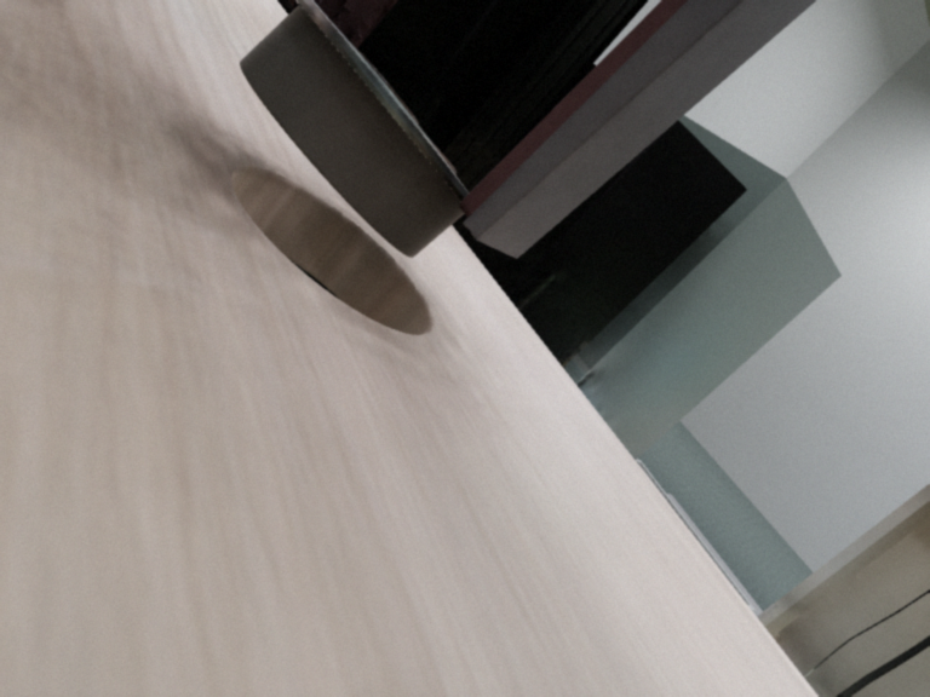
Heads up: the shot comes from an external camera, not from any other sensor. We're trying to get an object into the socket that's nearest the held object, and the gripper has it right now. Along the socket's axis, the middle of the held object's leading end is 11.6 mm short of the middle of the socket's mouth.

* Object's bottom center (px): (332, 164)
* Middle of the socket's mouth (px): (341, 249)
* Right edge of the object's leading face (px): (413, 256)
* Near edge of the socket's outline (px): (320, 284)
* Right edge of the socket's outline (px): (433, 322)
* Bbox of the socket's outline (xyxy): [234, 167, 431, 333]
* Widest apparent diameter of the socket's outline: 247 px
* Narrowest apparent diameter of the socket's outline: 68 px
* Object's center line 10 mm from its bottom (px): (375, 126)
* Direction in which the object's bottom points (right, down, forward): [-0.77, 0.63, 0.13]
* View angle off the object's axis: 84 degrees
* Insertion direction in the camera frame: [-0.66, 0.70, 0.27]
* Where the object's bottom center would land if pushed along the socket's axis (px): (293, 215)
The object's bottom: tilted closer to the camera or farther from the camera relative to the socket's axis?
Closer
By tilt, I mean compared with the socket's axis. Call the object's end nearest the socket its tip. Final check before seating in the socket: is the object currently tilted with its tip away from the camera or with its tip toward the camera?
It is tilted with its tip 6° toward the camera.
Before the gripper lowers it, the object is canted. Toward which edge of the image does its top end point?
Right
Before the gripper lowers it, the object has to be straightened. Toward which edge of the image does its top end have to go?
Left
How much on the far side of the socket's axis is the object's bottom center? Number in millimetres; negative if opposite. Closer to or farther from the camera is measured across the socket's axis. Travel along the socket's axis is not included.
-2.1
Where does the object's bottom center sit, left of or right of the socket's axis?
Left
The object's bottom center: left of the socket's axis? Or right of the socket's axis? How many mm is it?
10.3 mm left
